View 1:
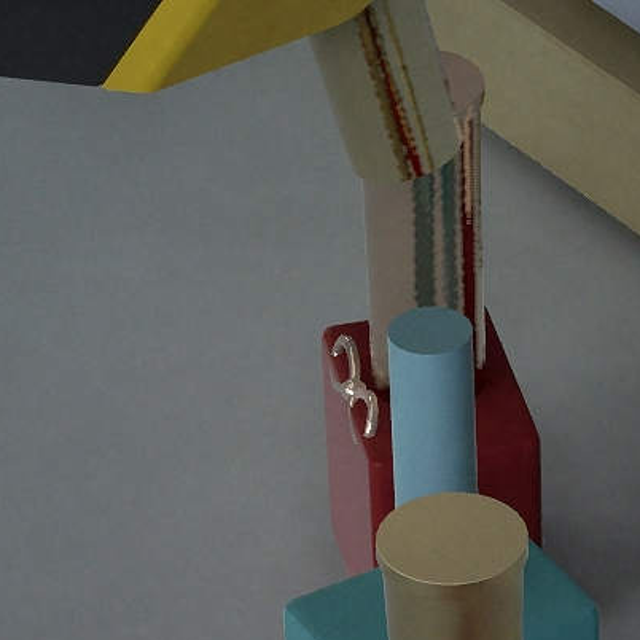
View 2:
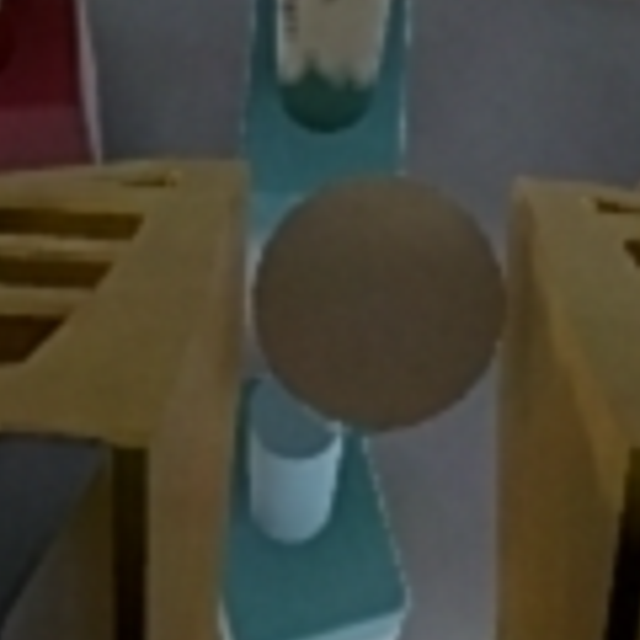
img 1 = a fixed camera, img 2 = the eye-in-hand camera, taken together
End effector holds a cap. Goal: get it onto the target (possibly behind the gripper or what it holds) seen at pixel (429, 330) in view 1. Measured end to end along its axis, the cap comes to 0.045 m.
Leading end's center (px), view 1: (406, 147)
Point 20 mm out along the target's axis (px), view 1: (423, 177)
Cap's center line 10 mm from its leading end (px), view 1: (381, 71)
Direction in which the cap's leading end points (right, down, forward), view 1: [0.26, 0.77, 0.59]
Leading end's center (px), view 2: (360, 359)
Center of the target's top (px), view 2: (297, 412)
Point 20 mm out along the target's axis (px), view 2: (301, 350)
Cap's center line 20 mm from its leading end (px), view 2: (367, 337)
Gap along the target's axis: 27.2 mm
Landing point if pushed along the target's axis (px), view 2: (345, 443)
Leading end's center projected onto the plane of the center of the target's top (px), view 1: (414, 358)
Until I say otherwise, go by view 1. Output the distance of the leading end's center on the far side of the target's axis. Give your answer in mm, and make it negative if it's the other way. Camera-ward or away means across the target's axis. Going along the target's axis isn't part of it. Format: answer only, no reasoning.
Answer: -5.2
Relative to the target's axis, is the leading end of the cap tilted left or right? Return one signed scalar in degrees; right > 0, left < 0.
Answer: 13
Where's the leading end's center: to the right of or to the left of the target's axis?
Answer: Left
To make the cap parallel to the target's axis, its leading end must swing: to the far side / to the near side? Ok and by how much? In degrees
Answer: 1° to the near side
